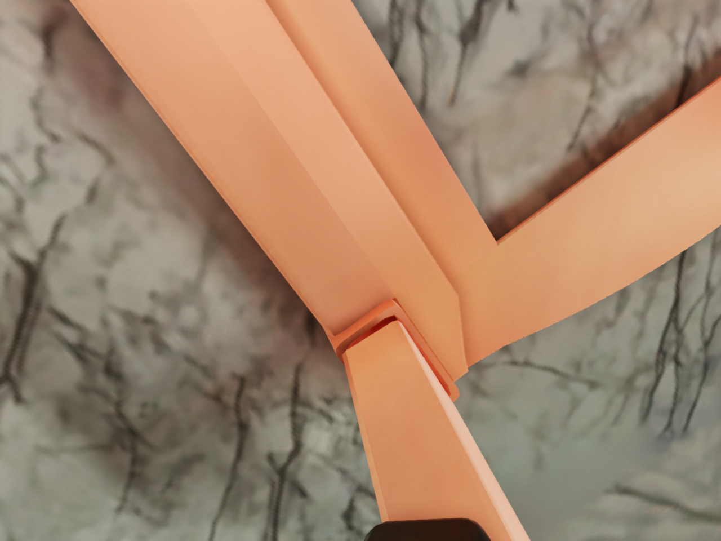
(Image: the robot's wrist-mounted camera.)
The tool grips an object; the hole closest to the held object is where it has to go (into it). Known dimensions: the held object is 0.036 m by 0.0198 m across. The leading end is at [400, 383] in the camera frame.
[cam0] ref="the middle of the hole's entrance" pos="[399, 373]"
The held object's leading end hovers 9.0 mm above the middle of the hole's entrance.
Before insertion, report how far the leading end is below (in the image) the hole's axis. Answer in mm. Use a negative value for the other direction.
-1.1
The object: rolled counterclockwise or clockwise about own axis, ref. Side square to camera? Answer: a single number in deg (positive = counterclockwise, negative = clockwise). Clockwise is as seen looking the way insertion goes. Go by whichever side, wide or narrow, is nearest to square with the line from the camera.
10.2
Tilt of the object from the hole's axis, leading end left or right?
Right
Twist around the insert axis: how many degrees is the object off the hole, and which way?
2.4°, clockwise
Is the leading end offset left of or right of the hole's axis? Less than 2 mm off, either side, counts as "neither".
Left
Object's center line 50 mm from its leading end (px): [442, 483]
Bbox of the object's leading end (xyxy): [339, 317, 458, 444]
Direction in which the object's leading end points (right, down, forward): [-0.12, -0.27, 0.96]
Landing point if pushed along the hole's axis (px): [391, 370]
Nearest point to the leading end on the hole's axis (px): [408, 385]
